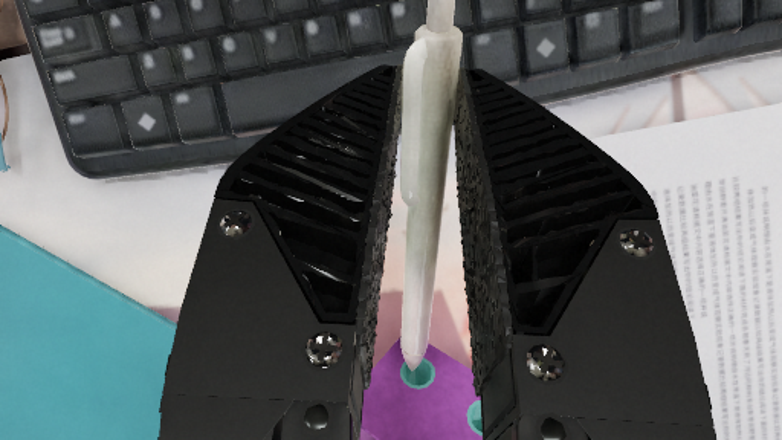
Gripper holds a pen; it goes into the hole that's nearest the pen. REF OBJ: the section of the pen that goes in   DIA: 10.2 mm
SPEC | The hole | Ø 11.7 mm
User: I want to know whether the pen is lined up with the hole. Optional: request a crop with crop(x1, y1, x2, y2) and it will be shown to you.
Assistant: crop(330, 280, 490, 440)
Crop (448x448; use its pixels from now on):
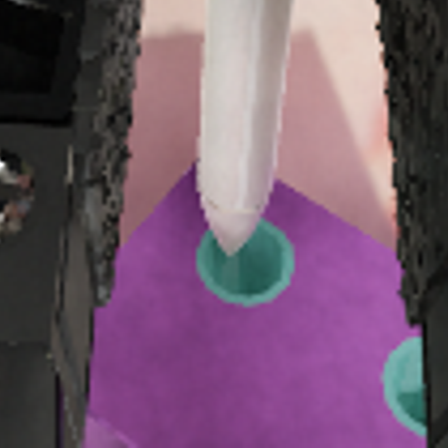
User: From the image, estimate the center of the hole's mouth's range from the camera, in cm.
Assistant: 19.9 cm
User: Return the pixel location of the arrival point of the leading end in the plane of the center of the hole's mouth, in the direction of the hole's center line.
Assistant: x=229, y=261
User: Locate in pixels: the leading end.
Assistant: x=229, y=250
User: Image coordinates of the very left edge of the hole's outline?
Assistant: x=205, y=255
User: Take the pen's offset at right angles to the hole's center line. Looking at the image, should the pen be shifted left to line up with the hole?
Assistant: No
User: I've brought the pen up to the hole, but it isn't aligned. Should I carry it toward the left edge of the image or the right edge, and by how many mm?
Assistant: The right edge, 2.3 mm
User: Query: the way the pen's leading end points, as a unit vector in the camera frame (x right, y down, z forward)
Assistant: [-0.01, 0.75, 0.66]
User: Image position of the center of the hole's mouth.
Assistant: x=245, y=259
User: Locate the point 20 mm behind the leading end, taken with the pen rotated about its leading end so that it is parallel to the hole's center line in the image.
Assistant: x=234, y=171
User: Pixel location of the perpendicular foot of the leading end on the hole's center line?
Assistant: x=245, y=248
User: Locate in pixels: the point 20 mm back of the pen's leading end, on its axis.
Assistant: x=235, y=169
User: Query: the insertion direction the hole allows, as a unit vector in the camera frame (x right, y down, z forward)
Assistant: [0.00, 0.74, 0.67]
